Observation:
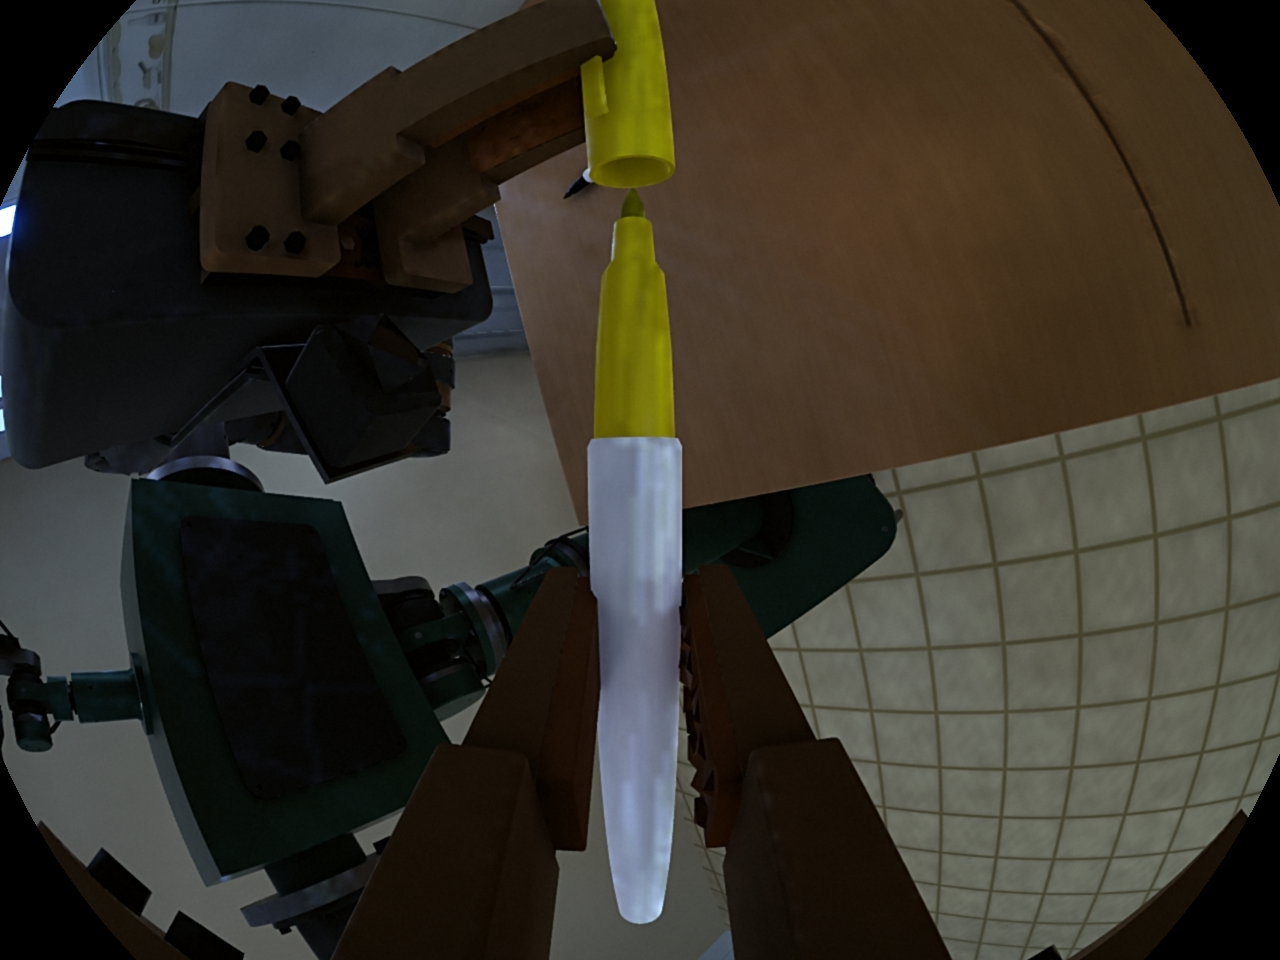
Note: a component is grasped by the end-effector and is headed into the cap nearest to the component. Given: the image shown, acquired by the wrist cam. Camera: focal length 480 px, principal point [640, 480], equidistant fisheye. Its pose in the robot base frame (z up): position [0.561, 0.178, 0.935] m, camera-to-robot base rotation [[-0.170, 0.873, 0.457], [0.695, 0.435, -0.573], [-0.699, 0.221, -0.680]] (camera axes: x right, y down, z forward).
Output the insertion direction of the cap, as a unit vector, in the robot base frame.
[-0.94, -0.35, -0.02]
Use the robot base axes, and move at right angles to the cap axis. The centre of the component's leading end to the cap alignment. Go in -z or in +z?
-z
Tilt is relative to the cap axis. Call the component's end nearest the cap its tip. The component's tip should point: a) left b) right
a
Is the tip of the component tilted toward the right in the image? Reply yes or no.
yes
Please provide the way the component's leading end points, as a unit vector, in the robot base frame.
[-0.89, -0.42, -0.19]
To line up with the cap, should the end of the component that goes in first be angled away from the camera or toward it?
toward
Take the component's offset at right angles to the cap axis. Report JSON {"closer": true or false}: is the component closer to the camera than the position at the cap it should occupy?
{"closer": true}
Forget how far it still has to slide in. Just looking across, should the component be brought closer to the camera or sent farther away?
farther away
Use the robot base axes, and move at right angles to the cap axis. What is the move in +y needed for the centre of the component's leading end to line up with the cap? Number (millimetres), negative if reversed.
-3
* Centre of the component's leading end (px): [632, 190]
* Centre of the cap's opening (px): [632, 172]
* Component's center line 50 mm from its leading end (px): [635, 547]
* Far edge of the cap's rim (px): [633, 186]
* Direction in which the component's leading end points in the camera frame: [-0.01, -1.00, -0.04]
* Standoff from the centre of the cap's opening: 5 mm
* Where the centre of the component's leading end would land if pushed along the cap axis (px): [630, 161]
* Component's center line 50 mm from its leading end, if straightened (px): [656, 530]
